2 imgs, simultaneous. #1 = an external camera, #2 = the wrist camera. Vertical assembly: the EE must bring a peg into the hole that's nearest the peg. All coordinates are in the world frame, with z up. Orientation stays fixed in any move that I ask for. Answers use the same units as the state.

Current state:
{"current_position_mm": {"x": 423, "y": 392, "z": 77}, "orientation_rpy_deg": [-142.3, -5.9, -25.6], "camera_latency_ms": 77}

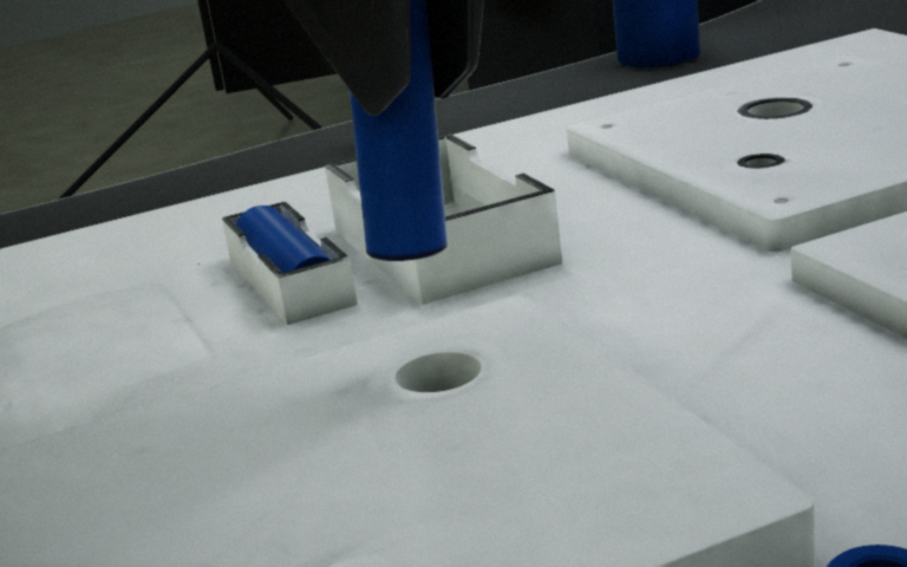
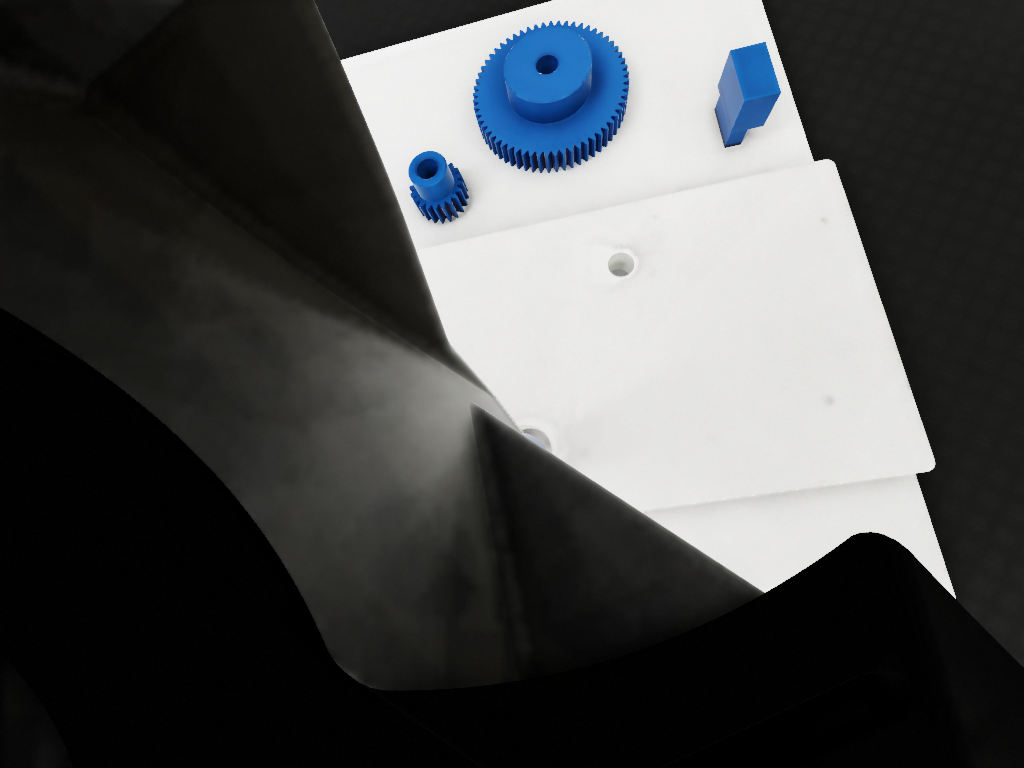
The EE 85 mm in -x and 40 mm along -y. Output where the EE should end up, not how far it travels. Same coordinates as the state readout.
{"x": 338, "y": 352, "z": 77}

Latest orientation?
[-142.3, -5.9, -25.6]
